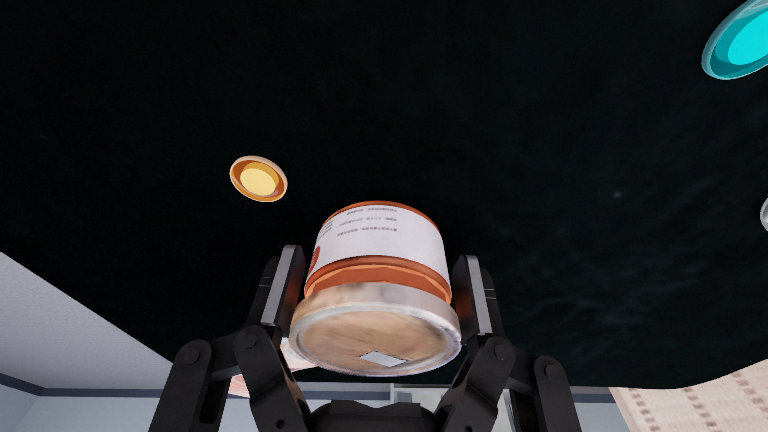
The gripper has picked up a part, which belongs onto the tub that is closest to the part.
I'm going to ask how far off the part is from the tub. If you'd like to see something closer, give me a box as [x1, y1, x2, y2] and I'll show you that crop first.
[250, 152, 530, 432]
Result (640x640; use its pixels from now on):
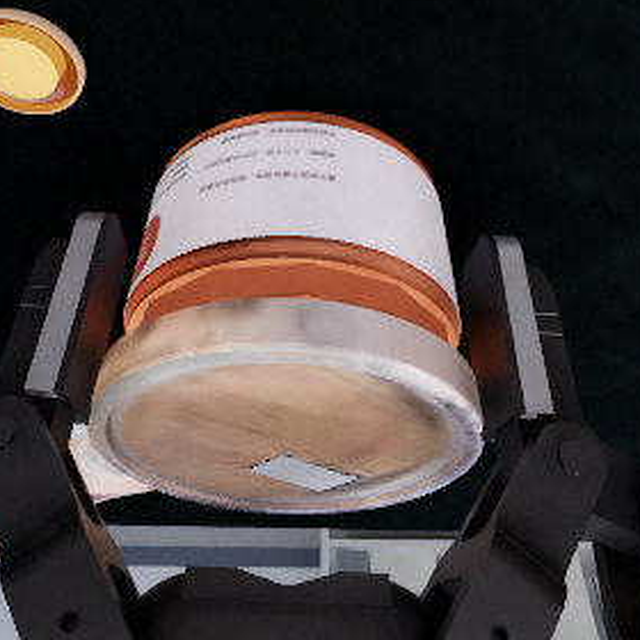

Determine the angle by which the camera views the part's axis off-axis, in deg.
65°

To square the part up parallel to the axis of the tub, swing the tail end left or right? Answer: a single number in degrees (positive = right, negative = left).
0

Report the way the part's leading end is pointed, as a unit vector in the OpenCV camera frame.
[0.02, -0.69, 0.73]

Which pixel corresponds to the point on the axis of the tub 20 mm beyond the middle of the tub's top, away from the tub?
(286, 469)

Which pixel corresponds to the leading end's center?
(287, 402)

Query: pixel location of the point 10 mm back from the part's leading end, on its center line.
(285, 446)

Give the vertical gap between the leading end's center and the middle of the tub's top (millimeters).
7 mm

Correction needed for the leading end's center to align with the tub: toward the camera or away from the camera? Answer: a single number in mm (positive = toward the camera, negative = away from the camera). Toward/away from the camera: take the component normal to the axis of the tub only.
-4

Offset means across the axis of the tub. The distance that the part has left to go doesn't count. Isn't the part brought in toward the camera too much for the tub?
Yes

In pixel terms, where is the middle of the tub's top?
(290, 382)

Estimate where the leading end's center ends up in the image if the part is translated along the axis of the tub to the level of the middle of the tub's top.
(288, 373)
